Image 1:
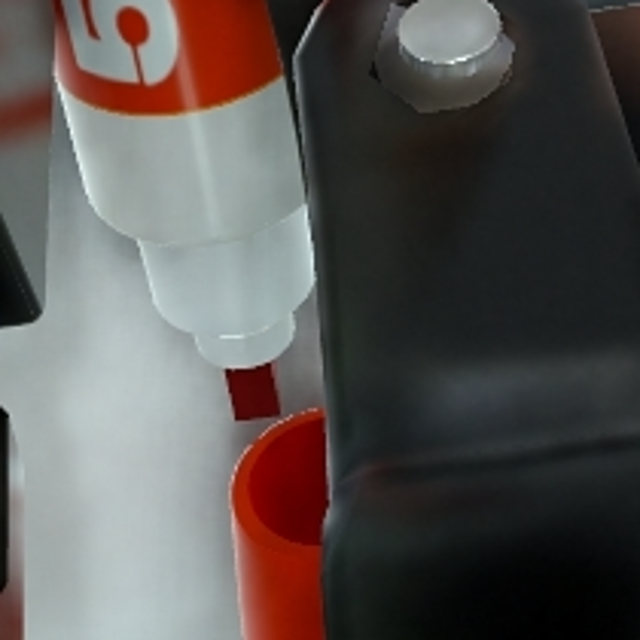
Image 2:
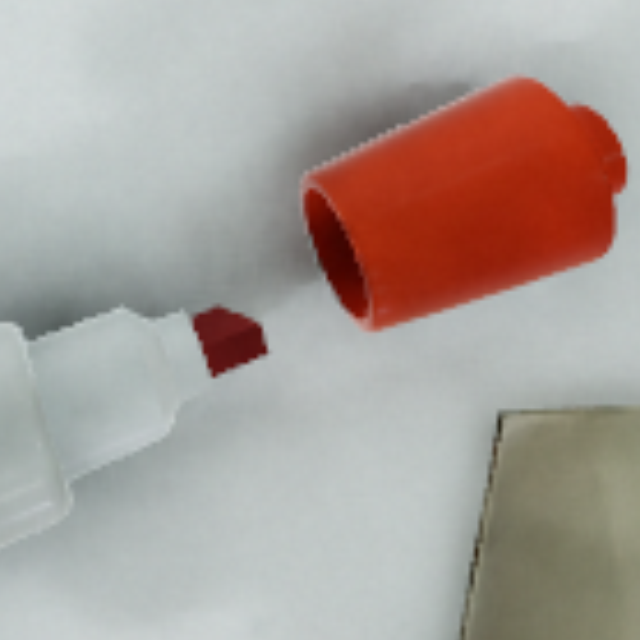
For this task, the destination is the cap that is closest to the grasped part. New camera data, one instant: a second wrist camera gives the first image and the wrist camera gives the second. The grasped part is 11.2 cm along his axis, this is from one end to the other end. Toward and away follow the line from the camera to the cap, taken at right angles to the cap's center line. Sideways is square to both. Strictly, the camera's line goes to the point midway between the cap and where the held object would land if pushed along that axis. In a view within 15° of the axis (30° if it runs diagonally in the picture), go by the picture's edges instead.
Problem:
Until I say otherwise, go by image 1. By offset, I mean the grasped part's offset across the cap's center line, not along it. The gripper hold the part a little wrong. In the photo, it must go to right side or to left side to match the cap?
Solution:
Right side
